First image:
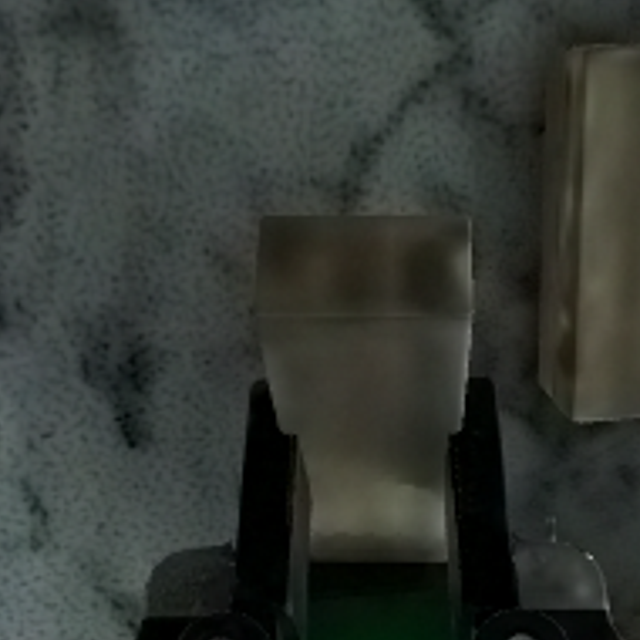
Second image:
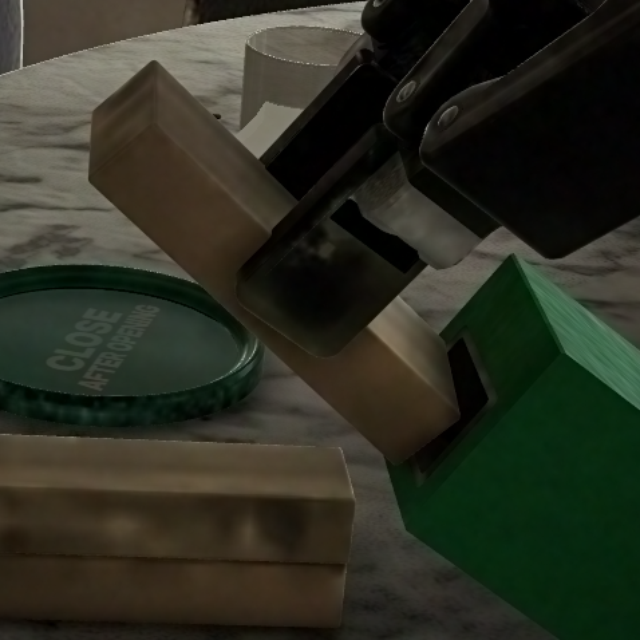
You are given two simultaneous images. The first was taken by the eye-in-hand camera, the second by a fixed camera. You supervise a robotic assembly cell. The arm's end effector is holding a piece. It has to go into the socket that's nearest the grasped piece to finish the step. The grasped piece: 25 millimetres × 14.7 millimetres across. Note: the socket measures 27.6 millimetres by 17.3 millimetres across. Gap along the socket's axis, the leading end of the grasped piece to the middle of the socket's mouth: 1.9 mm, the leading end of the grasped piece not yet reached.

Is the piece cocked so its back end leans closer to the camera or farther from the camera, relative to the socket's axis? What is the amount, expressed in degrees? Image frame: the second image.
7° closer
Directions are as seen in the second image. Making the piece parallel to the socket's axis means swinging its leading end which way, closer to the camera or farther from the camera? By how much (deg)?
7° closer
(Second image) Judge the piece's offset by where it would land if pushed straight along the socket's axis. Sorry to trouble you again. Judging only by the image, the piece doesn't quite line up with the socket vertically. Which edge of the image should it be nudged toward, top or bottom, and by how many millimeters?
Top, 2.1 mm
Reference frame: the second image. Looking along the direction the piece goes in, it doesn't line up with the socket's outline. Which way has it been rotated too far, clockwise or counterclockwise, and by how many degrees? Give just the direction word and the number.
clockwise 8
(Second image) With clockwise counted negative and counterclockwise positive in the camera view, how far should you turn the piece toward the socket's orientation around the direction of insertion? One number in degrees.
+8°
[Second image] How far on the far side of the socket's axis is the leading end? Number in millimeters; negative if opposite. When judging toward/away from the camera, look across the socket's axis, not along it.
2.8
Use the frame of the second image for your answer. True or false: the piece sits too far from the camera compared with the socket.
True
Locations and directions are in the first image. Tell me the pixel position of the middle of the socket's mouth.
(368, 544)
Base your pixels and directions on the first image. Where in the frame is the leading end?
(379, 525)
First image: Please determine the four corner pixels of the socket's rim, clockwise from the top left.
(288, 510), (436, 498), (451, 579), (296, 593)
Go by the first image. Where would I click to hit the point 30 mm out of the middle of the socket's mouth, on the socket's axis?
(375, 446)
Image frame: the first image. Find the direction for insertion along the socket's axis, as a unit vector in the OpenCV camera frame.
[-0.05, 0.51, 0.86]
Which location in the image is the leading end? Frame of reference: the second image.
(422, 403)
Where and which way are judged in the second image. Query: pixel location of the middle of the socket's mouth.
(442, 403)
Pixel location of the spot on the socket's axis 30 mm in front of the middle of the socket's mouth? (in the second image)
(309, 305)
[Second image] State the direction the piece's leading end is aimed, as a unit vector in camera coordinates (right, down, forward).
[0.66, 0.63, 0.40]
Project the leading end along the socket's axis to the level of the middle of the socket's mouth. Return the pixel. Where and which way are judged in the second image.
(430, 409)
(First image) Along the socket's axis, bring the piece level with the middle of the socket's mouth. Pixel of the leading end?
(379, 530)
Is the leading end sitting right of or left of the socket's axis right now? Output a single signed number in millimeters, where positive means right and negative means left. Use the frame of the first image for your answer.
1.7
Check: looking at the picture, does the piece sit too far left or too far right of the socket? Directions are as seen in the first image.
Too far right
